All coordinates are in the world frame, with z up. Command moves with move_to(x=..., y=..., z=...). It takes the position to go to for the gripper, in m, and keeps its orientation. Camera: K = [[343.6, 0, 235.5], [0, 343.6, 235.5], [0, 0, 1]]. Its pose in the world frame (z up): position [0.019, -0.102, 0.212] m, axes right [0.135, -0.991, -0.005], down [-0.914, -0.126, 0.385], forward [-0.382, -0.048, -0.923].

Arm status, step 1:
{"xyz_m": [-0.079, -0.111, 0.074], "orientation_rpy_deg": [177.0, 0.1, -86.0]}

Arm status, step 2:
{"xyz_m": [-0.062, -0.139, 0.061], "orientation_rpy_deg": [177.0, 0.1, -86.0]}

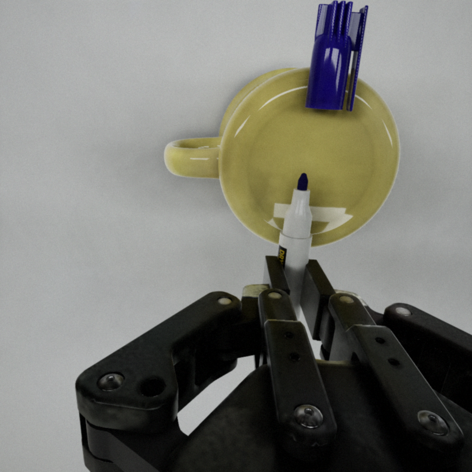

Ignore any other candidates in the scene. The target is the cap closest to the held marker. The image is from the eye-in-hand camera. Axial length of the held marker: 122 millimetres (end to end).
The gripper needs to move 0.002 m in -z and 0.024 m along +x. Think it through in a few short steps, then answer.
Now at [-0.062, -0.139, 0.061]
Move by [0.024, 0.000, -0.002]
x: -0.062 + 0.024 = -0.038
y: -0.139 + 0.000 = -0.139
z: 0.061 - 0.002 = 0.059
Answer: move_to(x=-0.038, y=-0.139, z=0.059)
